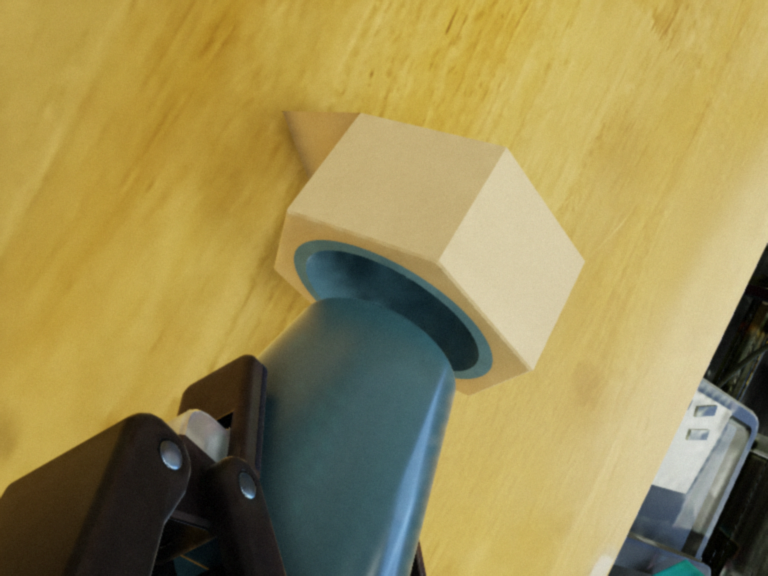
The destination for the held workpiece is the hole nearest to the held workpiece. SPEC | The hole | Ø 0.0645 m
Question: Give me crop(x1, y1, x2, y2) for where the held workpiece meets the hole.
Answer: crop(150, 170, 550, 570)
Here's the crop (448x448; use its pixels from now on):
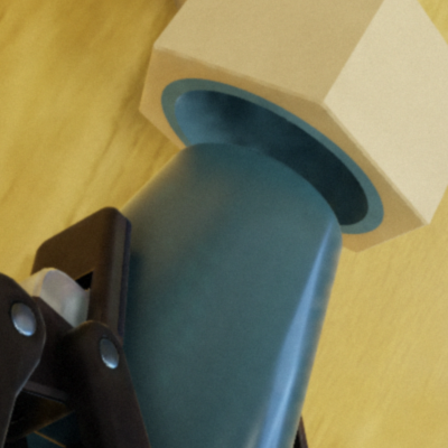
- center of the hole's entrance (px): [267, 162]
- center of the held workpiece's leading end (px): [253, 209]
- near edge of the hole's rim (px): [291, 122]
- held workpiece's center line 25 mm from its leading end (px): [213, 279]
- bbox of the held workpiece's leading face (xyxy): [169, 139, 344, 271]
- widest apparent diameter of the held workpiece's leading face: 192 px
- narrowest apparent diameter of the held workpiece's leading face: 104 px
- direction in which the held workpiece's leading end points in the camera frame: [0.41, -0.67, 0.62]
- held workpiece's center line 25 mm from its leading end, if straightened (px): [207, 285]
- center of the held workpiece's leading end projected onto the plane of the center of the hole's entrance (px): [278, 168]

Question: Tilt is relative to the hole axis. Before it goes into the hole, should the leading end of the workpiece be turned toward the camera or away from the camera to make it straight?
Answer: toward

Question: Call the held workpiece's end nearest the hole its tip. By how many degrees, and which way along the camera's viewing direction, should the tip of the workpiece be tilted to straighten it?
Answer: 15° toward the camera

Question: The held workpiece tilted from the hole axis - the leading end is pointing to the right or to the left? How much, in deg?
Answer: 1° left

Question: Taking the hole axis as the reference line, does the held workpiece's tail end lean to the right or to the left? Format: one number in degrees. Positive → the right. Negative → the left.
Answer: 1
